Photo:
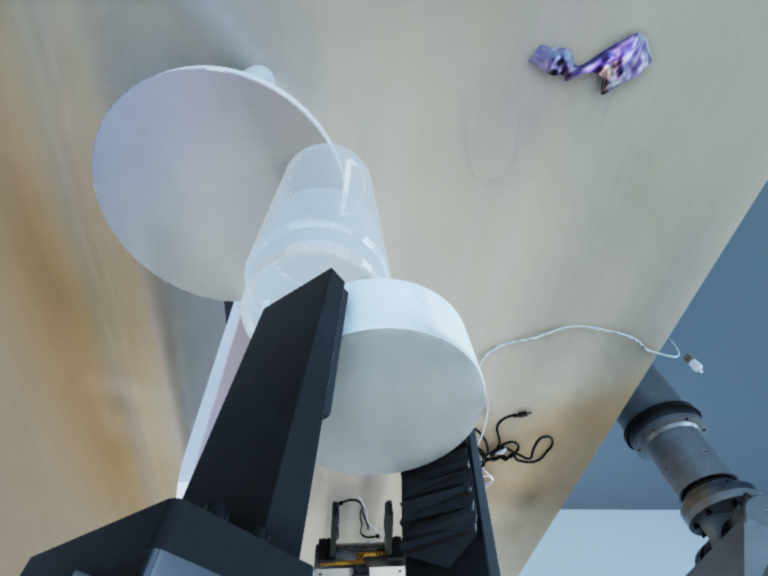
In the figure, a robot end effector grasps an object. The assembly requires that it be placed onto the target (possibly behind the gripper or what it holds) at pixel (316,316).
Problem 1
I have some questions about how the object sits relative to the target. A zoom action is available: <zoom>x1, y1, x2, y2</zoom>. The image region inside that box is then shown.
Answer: <zoom>120, 90, 540, 510</zoom>
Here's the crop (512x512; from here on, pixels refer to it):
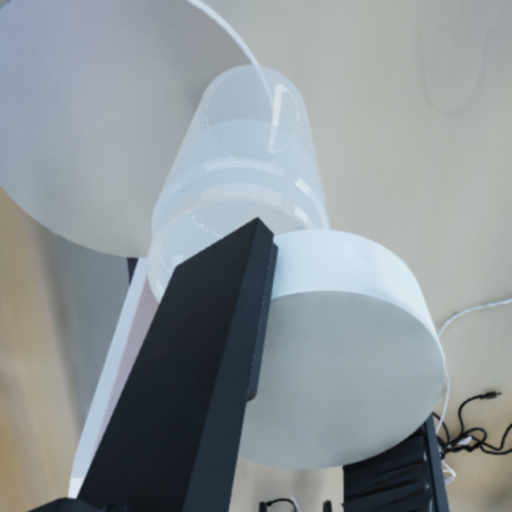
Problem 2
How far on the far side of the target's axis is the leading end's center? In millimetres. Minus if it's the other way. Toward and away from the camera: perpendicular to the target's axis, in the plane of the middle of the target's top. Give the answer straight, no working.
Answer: -5.9
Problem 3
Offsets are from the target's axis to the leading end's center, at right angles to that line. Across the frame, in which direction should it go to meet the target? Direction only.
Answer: left
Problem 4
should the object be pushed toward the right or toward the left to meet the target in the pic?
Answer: toward the left
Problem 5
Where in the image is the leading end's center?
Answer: [311, 325]
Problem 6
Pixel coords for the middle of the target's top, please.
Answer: [239, 275]
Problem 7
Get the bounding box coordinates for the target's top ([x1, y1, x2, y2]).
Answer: [146, 197, 328, 341]
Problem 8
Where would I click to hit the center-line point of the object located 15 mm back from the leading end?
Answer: [315, 360]
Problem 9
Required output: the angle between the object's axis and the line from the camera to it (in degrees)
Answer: 42.0
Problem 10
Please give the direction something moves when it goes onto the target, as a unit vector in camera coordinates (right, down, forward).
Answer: [-0.07, -0.55, 0.83]
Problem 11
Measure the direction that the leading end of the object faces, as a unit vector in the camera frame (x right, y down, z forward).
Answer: [-0.08, -0.54, 0.84]
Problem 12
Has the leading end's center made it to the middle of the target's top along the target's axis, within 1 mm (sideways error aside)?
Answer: No
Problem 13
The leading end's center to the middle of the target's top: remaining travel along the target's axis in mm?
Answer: 32.8 mm
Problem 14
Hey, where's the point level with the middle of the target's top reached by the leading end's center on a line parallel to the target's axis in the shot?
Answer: [306, 262]
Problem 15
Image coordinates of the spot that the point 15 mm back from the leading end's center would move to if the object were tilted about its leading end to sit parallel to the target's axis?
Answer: [314, 361]
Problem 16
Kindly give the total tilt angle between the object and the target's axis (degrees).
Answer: 0.7
